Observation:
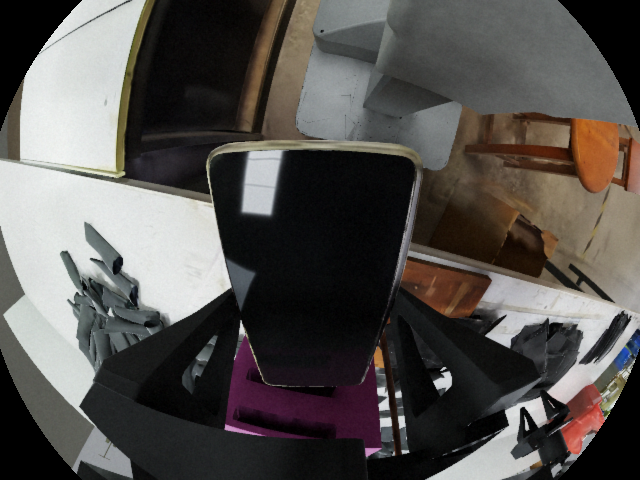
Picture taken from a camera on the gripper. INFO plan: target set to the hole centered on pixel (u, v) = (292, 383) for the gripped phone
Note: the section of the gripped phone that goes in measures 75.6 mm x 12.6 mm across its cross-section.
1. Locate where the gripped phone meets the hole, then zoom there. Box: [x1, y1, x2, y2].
[170, 100, 550, 480]
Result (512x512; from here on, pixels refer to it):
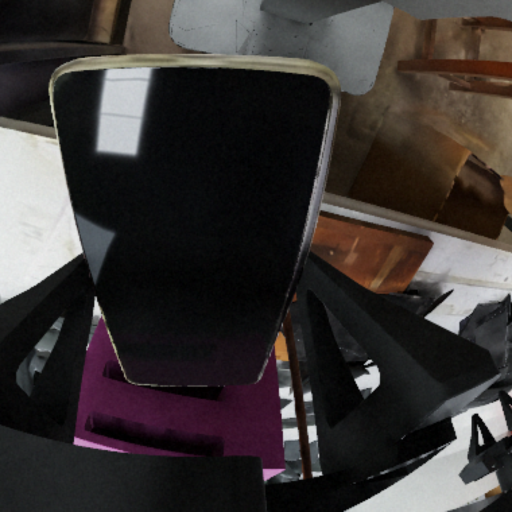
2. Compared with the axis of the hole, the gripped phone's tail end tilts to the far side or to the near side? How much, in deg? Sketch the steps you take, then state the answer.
Leading end at x=193, y=378
50 mm back along its center line: x=194, y=333
If it were straight, that would be at x=215, y=327
The difference has a component of 10.7 px to the near side
At about 1.63 px/mm, that's 10.7 / 1.63 = 6.6 mm
Its tail end leans asin(6.6 / 50) = 8° that way, so its leading end points to the far side
Answer: near side, 8°
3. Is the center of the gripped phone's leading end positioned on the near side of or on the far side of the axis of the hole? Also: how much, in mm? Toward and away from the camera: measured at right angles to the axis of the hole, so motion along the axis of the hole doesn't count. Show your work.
Leading end at x=193, y=378, hole at x=165, y=382
Gap along the axis ≈ 16.7 mm
Pushed straight in, it lands at x=188, y=390
Its miss has a component of 0.6 px to the near side
Scale that way ≈ 1.35 px/mm
Offset = 0.6 / 1.35 = 0.4 mm
Answer: near side, 0.4 mm
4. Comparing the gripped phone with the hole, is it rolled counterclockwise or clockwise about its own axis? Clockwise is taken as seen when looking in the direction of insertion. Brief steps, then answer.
Across its leading end, its midline runs from x=132, y=376 to x=254, y=376
Matched to the hole, that would run from x=133, y=370 to x=255, y=382
So it's rolled about 6° counterclockwise
Answer: counterclockwise
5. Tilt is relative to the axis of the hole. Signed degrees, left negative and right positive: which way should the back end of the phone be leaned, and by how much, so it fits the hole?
+10°
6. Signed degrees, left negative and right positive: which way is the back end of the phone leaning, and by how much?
-10°
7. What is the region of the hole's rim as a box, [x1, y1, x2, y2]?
[101, 358, 226, 402]
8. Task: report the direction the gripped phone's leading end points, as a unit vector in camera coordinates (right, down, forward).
[-0.02, 0.86, 0.51]
